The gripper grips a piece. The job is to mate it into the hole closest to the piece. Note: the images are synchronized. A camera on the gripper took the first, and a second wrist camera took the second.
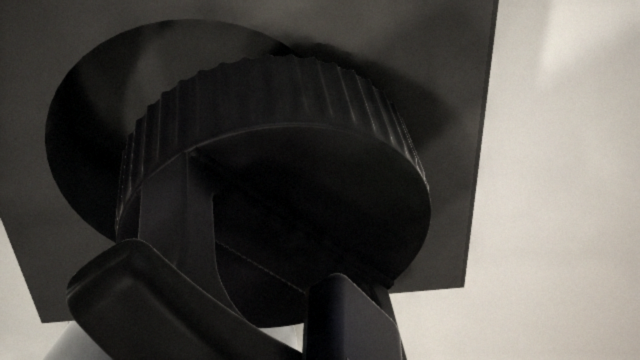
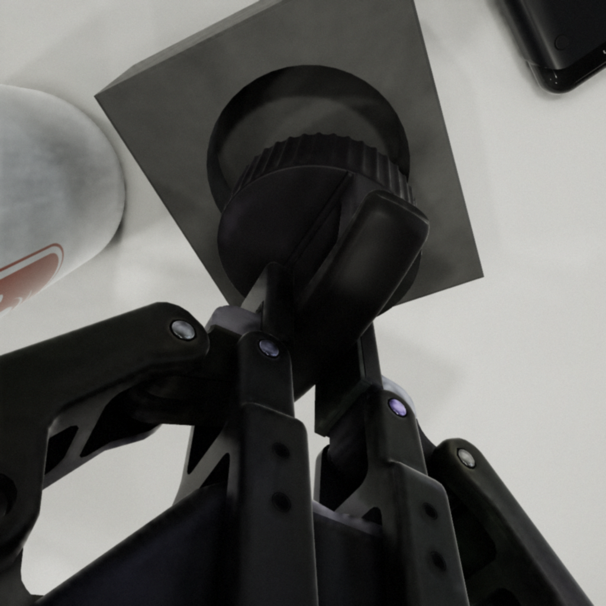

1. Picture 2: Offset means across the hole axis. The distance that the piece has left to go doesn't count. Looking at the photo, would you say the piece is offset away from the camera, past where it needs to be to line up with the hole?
Yes
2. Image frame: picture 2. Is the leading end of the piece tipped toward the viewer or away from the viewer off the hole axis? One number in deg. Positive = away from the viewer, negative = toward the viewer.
-6
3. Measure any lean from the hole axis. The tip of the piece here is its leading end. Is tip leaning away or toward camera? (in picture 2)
toward
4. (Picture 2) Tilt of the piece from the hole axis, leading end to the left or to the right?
Right
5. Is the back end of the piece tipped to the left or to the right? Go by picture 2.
left
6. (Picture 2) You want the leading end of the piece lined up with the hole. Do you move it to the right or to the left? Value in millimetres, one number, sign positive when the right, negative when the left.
-4.5
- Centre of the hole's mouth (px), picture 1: [200, 156]
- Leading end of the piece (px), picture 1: [268, 169]
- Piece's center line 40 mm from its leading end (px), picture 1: [288, 309]
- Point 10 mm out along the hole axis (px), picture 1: [198, 181]
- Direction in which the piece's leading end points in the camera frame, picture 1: [-0.15, -0.72, 0.68]
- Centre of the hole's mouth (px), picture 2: [308, 174]
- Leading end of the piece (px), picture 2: [322, 220]
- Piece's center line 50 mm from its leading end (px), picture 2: [307, 316]
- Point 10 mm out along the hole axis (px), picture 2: [308, 186]
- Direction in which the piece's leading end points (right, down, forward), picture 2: [0.12, -0.68, 0.72]
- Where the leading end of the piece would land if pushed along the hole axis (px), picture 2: [322, 213]
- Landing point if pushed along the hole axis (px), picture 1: [267, 155]
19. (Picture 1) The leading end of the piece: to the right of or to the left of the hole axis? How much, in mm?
Right, 16.2 mm
